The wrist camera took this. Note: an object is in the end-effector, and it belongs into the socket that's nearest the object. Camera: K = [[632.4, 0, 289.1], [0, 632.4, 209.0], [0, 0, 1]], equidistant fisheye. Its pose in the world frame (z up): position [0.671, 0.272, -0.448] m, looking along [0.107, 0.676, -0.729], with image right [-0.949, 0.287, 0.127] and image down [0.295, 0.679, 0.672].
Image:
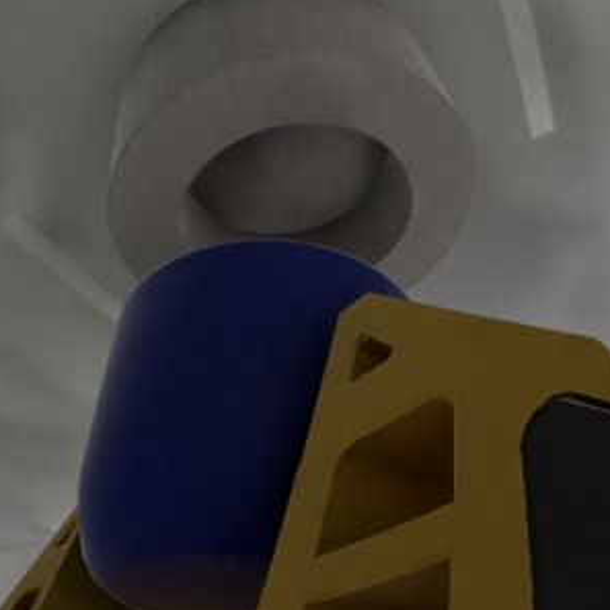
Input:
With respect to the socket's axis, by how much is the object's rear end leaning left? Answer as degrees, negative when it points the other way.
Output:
7
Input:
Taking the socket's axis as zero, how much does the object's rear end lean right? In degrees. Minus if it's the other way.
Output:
-7
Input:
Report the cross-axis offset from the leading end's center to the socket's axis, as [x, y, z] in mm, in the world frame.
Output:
[-6.2, 9.4, 0.0]
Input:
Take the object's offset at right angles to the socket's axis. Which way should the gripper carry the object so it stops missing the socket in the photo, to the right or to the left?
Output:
It should carry it to the right.
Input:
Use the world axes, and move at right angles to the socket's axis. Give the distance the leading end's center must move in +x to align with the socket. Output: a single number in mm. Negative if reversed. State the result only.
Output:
-6.2
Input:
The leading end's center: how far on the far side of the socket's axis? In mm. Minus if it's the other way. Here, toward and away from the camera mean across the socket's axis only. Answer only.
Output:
-8.1
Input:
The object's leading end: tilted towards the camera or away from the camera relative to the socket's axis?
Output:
Away
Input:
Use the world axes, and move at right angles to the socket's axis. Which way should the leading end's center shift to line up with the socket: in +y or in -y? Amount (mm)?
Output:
+y, 9.4 mm
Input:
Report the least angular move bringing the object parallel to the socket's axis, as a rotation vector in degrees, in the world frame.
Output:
[-7, -6, 0]
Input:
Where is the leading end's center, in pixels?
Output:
x=270, y=345
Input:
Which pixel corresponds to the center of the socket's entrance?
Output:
x=298, y=220
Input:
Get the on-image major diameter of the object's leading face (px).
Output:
299 px
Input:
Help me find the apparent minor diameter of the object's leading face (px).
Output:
194 px
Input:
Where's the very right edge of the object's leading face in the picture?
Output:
x=421, y=334
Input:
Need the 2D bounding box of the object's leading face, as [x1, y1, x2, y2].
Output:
[122, 232, 420, 425]
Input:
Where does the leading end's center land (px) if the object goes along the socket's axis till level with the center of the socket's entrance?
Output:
x=251, y=195
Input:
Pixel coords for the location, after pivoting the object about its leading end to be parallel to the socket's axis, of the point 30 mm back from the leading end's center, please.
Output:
x=298, y=546
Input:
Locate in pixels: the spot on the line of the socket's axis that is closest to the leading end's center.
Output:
x=327, y=366
